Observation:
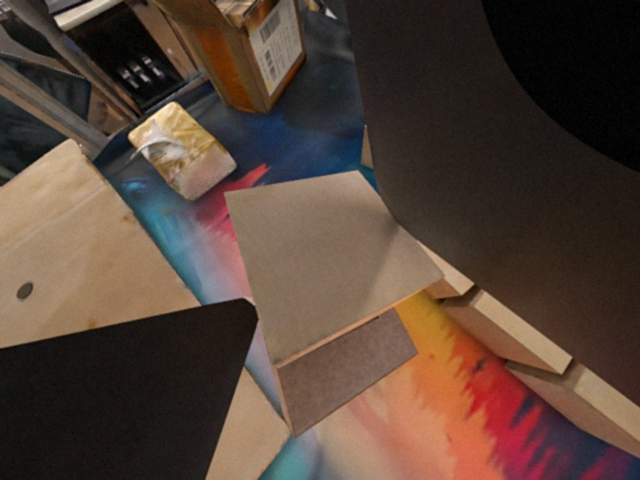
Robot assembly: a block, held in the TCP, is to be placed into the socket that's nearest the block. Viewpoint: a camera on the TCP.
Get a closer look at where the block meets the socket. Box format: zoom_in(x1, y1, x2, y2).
zoom_in(190, 130, 460, 400)
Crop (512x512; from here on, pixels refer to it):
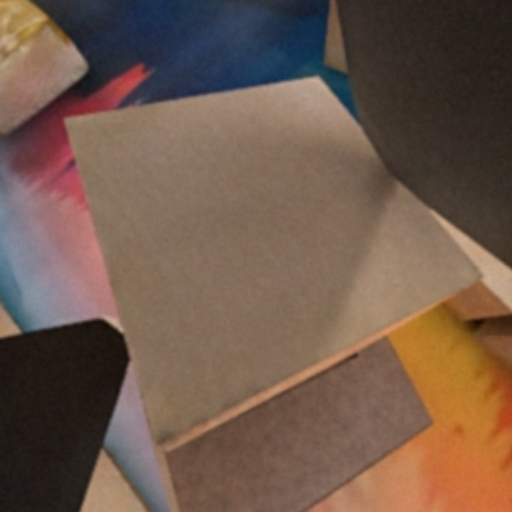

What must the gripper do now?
Swing the block's back end 7° right and 4° toward the bottom of the picture, pivoting on its leading end. Move the block 13 mm right and 4 mm toward the top of the picture. Then push it straight in.

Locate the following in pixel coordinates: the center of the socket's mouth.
[255, 306]

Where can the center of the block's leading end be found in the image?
[227, 306]

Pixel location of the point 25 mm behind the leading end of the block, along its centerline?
[239, 273]

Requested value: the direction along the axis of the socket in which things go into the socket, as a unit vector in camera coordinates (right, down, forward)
[-0.28, 0.49, 0.82]

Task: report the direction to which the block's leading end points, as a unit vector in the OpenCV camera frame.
[-0.16, 0.56, 0.81]

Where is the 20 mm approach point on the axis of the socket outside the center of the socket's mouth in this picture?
[275, 288]

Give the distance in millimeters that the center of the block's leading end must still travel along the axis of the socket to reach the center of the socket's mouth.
10 mm

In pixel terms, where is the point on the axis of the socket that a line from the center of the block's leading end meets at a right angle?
[264, 297]

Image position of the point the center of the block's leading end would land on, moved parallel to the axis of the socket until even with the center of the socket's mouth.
[220, 314]
